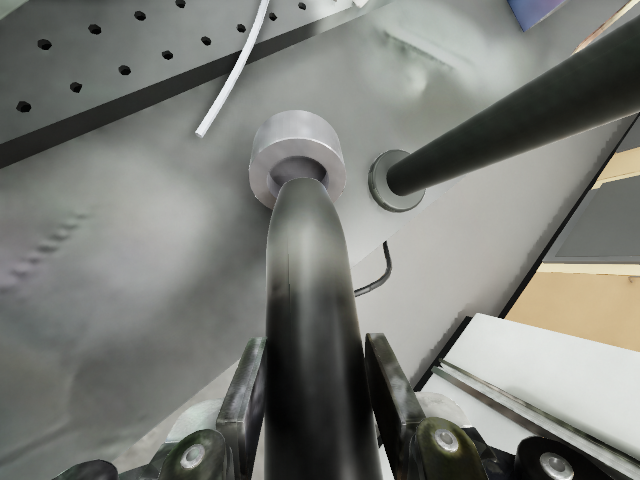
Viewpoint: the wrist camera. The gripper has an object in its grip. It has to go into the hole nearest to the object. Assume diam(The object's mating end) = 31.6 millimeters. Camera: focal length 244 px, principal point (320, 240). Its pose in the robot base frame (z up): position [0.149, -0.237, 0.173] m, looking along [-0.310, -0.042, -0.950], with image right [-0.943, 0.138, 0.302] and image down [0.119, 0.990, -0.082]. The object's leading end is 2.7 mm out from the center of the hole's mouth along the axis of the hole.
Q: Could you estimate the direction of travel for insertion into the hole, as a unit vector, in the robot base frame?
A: [-0.21, -0.82, -0.53]
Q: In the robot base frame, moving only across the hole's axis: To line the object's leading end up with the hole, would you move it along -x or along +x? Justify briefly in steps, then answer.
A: Move right ≈ -2.2 mm, along [-0.97, 0.09, 0.24]
Move farther from the camera ≈ -3.3 mm, along [-0.15, 0.56, -0.81]
x: -2.2 × -0.97 + -3.3 × -0.15 = 2.6 mm
Final answer: +x
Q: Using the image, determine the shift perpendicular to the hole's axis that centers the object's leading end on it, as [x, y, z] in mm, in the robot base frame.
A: [2.6, -2.1, 2.2]
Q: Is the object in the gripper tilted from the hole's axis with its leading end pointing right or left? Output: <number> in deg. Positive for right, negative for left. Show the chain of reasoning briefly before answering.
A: Leading end at (302, 190)
50 mm back along its center line: (309, 278)
If it were straight, that would be at (306, 269)
The difference has a component of 2.3 px right
At about 2.26 px/mm, that's 2.3 / 2.26 = 1.0 mm
Its rear end leans asin(1.0 / 50) = 1° that way, so its leading end points left
Final answer: -1
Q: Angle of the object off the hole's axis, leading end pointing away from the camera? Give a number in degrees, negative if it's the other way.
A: -11
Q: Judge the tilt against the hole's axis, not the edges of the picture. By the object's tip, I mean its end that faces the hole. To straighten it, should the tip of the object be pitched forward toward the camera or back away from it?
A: The tip should be pitched back away from the camera.
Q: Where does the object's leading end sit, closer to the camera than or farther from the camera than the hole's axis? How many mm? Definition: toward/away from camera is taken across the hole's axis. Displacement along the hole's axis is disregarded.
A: Farther, 3.3 mm
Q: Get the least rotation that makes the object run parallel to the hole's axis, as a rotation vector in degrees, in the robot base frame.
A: [11, 0, -4]
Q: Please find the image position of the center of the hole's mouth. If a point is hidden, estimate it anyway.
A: (298, 183)
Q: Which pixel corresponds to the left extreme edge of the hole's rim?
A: (267, 183)
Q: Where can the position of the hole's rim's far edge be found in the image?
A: (299, 205)
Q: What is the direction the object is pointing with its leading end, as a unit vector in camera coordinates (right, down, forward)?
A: [-0.09, -0.89, 0.44]
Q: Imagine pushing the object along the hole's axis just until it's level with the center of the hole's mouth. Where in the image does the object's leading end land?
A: (302, 187)
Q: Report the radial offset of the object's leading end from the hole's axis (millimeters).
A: 3.9 mm
